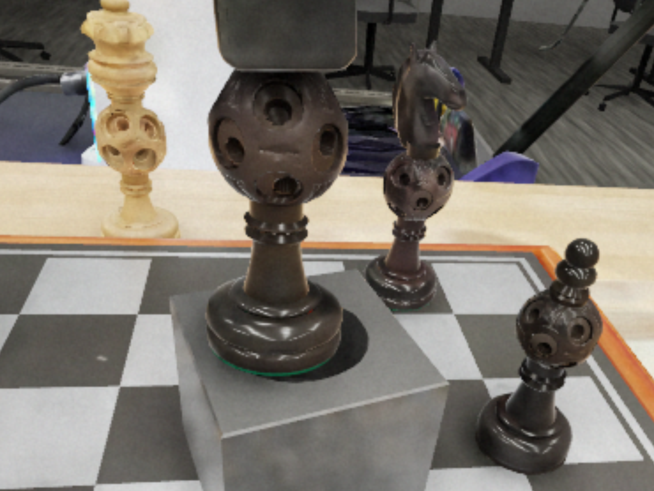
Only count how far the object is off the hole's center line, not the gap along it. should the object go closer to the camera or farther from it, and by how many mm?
farther from the camera, 4 mm
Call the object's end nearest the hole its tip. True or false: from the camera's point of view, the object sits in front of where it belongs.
True
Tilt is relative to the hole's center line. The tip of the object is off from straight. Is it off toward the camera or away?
toward
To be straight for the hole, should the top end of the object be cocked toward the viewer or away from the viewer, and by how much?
Toward the viewer, 6°
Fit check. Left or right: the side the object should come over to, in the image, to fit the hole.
Right
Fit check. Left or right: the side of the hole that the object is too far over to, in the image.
Left
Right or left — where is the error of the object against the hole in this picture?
Left
